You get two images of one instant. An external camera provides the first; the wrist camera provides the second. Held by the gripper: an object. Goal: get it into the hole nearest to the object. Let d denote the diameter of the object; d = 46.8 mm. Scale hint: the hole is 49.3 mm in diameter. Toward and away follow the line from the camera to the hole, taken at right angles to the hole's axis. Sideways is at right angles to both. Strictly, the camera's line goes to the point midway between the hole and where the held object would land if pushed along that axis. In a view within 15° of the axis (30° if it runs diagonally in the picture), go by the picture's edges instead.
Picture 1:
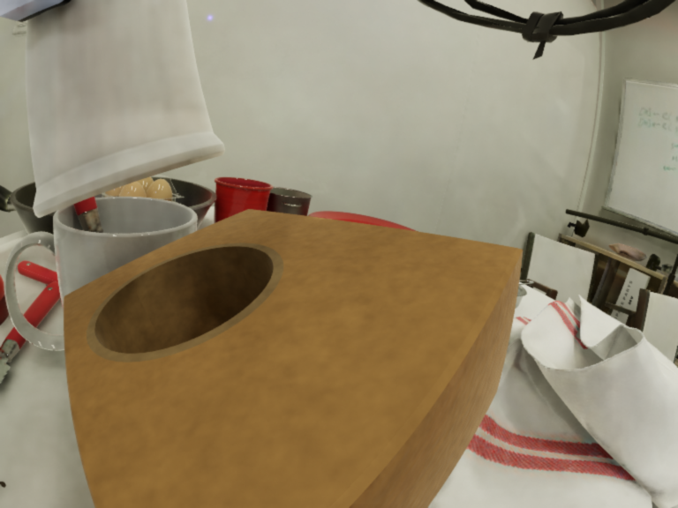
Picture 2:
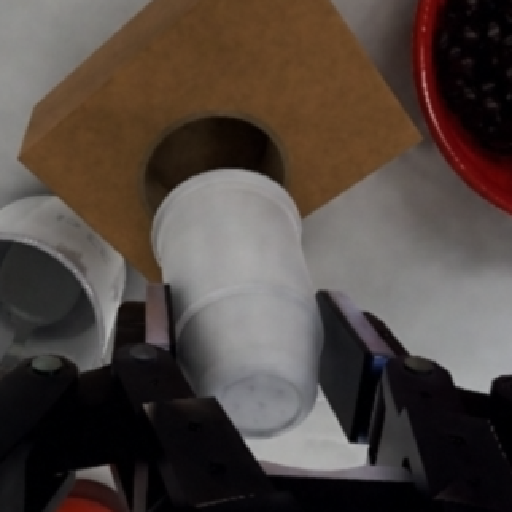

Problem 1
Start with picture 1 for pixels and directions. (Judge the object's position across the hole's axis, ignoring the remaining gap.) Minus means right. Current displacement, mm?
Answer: 3.0 mm
